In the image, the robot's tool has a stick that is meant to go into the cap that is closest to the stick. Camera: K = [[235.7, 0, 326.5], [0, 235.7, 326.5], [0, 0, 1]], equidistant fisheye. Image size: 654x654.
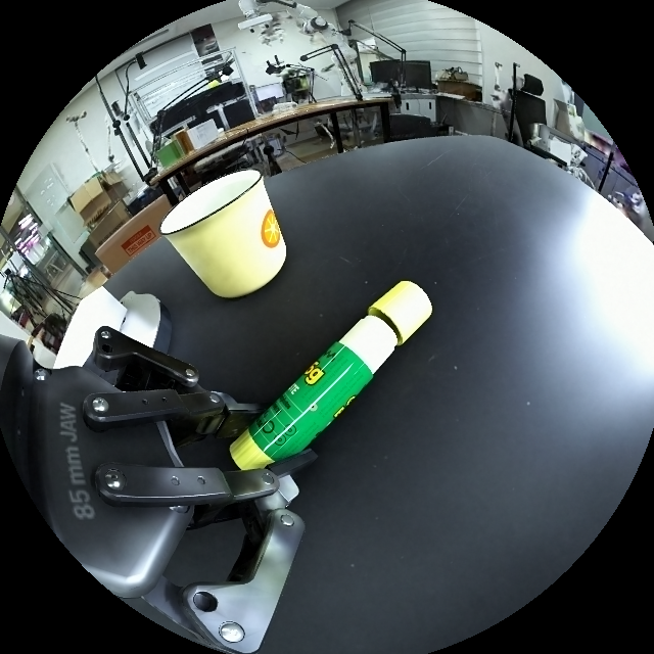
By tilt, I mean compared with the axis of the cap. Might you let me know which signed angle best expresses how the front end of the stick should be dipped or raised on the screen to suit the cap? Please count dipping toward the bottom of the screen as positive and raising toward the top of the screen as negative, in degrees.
+6°
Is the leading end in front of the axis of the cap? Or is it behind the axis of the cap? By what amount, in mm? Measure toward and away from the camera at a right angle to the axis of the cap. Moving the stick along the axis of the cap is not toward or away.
in front, 2 mm
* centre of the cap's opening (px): (384, 326)
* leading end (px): (381, 330)
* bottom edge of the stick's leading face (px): (396, 344)
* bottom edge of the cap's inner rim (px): (399, 343)
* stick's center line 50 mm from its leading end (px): (323, 391)
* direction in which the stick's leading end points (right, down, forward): [0.69, -0.68, 0.24]
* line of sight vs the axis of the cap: 67 degrees
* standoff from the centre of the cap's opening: 4 mm
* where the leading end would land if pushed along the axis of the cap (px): (385, 326)
